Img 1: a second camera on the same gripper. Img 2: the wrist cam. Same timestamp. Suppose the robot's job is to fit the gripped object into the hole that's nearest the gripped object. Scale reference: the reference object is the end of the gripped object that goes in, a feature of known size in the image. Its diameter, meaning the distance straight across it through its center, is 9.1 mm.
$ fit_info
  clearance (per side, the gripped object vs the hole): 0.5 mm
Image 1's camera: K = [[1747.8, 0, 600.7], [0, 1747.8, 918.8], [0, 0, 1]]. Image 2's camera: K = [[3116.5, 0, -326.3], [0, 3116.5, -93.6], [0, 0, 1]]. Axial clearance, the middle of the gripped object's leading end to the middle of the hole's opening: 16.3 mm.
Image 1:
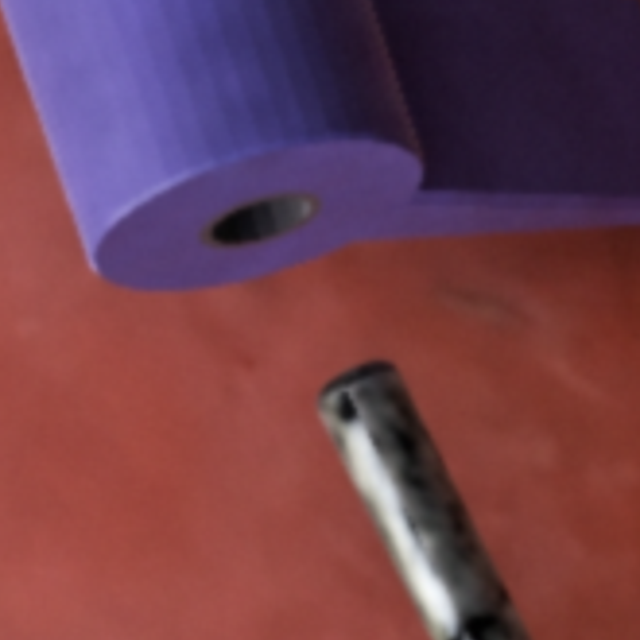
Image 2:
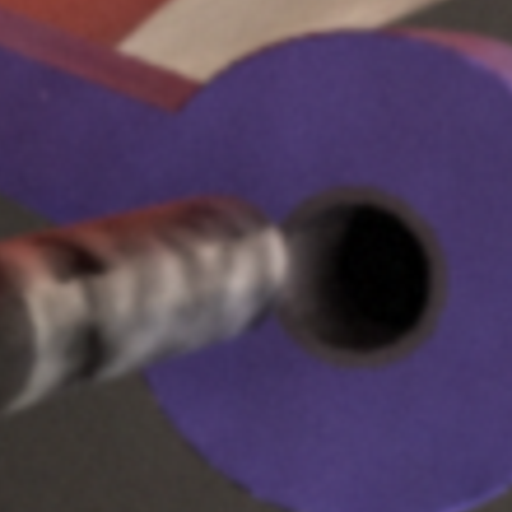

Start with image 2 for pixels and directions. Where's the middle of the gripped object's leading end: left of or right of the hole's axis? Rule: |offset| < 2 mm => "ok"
Left
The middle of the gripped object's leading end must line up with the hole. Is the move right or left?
Right
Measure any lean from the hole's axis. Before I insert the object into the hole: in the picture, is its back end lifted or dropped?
Dropped
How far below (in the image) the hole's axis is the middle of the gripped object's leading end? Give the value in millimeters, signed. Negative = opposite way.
-2
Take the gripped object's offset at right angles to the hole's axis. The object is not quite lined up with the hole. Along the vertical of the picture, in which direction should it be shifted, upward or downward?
Downward
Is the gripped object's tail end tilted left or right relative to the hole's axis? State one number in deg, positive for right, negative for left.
-7.6
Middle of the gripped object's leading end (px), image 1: (352, 377)
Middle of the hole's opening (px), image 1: (260, 221)
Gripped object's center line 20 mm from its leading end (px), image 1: (440, 556)
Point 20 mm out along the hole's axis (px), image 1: (326, 417)
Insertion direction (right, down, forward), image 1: [-0.31, -0.95, -0.09]
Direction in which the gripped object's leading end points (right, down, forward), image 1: [-0.44, -0.89, -0.09]
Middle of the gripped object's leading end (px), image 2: (228, 263)
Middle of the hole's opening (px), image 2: (355, 277)
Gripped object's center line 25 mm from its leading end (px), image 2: (61, 310)
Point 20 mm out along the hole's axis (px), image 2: (284, 298)
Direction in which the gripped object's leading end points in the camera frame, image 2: [0.54, -0.01, 0.84]
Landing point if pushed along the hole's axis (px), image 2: (290, 248)
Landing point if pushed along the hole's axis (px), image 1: (299, 220)
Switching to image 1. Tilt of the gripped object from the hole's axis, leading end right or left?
Left
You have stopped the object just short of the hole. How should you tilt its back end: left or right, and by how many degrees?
Left, 8.1°
